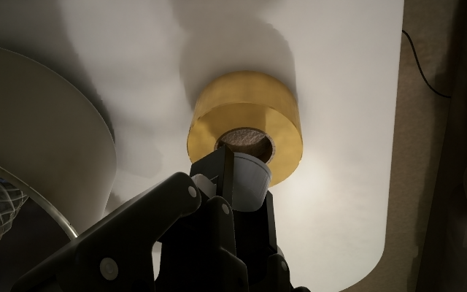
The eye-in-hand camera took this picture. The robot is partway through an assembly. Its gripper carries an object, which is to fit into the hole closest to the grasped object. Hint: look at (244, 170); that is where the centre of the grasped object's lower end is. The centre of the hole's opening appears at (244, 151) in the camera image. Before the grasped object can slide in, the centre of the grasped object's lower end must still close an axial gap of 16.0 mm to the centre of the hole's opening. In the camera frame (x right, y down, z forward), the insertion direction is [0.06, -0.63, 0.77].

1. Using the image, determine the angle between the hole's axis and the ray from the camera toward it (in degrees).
40 degrees
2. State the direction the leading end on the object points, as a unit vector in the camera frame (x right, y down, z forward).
[0.34, -0.74, 0.58]
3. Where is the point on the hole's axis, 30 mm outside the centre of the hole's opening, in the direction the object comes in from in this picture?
(241, 191)
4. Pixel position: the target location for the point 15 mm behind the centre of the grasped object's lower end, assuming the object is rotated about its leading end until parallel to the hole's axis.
(242, 191)
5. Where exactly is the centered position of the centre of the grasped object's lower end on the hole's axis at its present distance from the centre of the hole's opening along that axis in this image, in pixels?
(243, 171)
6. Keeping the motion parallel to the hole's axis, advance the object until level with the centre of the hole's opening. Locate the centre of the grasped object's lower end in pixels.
(245, 149)
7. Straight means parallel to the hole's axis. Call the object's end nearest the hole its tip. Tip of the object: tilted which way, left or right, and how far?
16° to the right
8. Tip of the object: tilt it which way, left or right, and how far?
16° to the left
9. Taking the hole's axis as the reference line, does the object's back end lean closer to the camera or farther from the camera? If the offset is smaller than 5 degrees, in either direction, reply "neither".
Farther
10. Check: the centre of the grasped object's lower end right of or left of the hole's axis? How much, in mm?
0 mm
